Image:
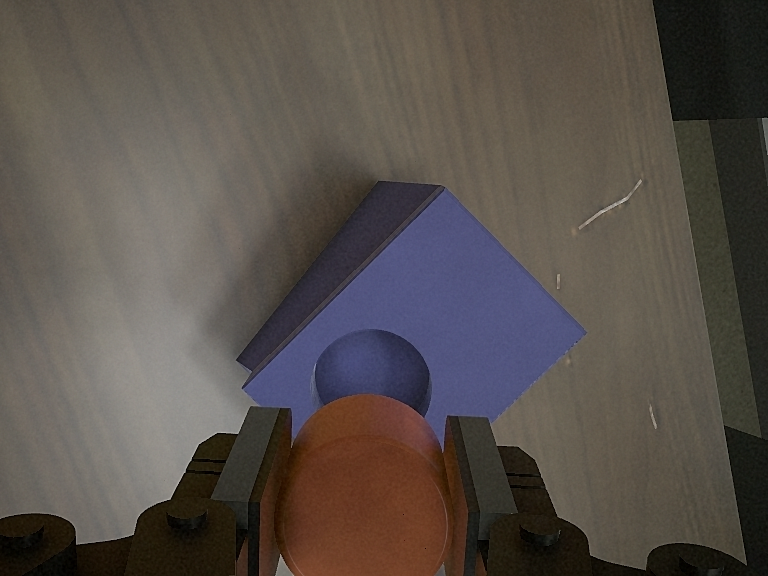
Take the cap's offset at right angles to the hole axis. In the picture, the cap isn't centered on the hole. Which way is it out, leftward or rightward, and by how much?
Rightward, 0.9 mm

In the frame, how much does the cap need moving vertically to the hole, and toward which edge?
6.7 mm, toward the bottom edge
